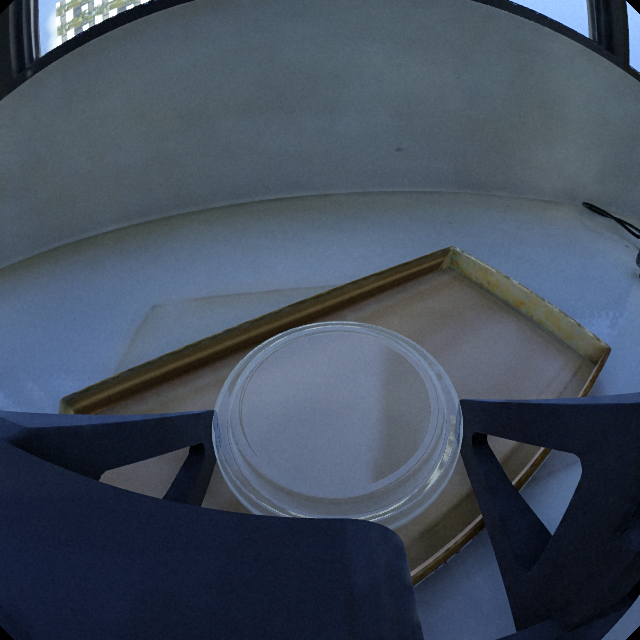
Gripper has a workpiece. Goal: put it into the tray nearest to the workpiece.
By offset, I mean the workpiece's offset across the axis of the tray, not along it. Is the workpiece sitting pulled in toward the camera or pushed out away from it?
Pulled in toward the camera, 14.9 mm.

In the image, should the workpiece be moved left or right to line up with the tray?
Right
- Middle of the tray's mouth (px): [361, 394]
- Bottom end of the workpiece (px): [337, 414]
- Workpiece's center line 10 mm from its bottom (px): [336, 398]
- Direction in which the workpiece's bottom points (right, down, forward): [0.05, 0.76, 0.65]
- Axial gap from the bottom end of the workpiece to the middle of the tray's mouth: 0.78 cm
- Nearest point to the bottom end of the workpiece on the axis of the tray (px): [362, 381]
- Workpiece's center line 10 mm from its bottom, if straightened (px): [336, 398]
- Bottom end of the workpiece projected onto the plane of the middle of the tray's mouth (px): [337, 426]
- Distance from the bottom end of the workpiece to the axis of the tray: 1.74 cm
